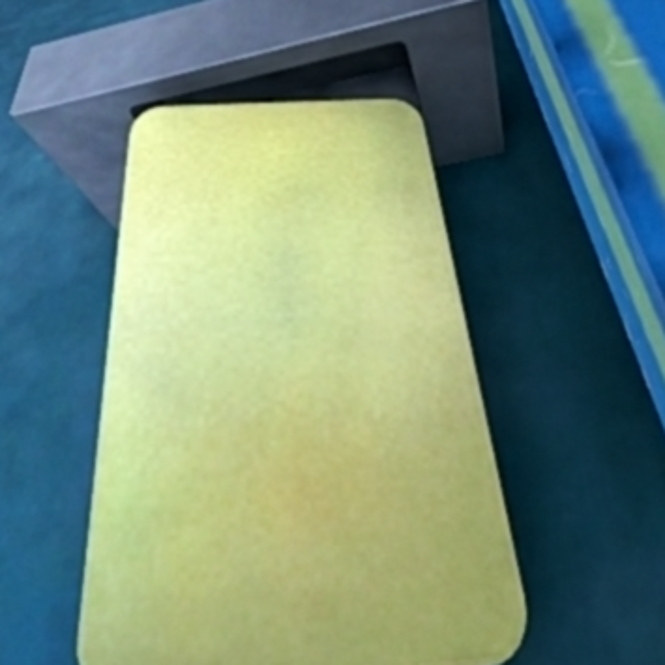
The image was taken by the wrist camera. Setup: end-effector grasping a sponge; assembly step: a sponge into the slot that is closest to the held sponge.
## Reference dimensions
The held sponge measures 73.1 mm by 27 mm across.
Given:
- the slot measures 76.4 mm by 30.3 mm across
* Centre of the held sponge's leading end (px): [276, 128]
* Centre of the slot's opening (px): [278, 110]
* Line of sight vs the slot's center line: 49°
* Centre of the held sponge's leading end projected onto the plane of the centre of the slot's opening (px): [276, 110]
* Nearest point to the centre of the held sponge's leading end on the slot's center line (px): [279, 128]
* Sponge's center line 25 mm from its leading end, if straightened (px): [279, 207]
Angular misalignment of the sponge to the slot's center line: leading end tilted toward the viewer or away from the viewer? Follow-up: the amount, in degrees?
Toward, 7°
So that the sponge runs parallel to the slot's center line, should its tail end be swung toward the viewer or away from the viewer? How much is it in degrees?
Toward, 7°
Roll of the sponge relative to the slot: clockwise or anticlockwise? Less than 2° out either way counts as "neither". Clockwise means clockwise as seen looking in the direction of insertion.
Clockwise
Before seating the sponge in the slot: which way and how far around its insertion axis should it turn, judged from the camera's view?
counterclockwise 18°
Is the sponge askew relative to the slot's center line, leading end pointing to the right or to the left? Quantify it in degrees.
Left, 1°
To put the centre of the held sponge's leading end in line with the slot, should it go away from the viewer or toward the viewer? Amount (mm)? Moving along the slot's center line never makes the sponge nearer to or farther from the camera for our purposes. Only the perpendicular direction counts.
0 mm
